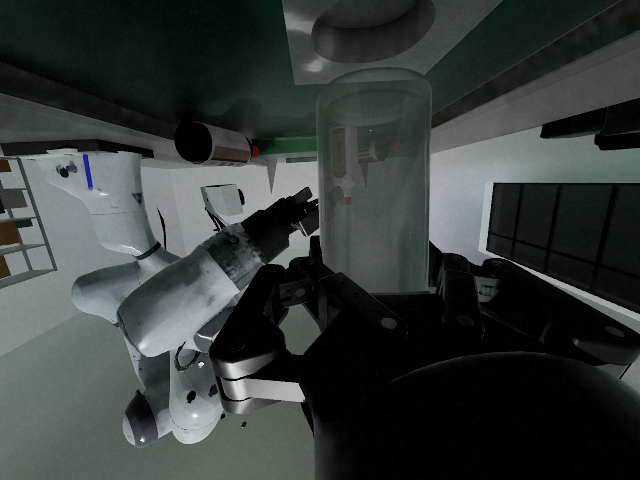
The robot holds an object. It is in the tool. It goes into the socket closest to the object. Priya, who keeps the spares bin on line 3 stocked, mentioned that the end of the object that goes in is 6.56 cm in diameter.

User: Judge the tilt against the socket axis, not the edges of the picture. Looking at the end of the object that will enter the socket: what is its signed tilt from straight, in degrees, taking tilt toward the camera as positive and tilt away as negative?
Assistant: -7°

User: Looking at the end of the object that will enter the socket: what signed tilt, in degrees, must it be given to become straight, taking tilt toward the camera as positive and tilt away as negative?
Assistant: 7°
